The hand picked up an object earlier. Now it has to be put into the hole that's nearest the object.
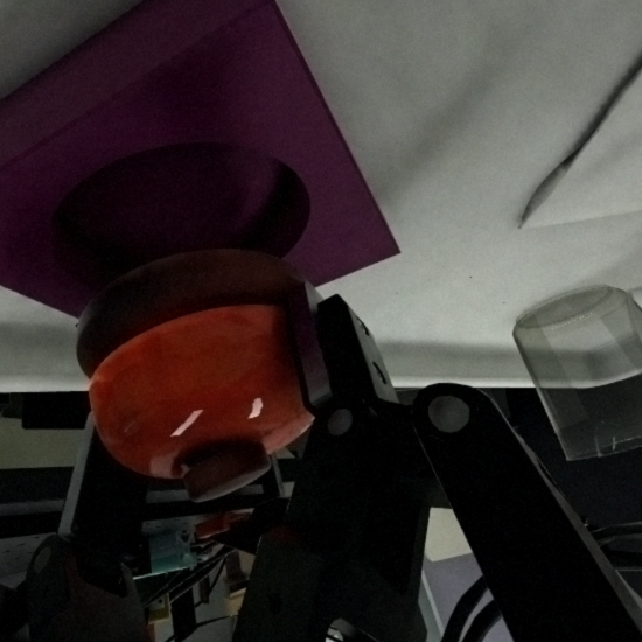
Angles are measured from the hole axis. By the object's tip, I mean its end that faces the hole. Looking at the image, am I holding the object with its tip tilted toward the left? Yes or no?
Yes

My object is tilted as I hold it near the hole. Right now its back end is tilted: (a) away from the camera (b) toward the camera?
b

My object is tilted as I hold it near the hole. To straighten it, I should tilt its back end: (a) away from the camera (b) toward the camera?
a

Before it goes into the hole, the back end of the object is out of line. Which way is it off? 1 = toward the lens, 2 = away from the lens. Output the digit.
1

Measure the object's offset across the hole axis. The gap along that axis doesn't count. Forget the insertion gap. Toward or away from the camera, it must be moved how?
Toward the camera

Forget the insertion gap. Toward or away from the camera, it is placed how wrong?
Too far away from the camera
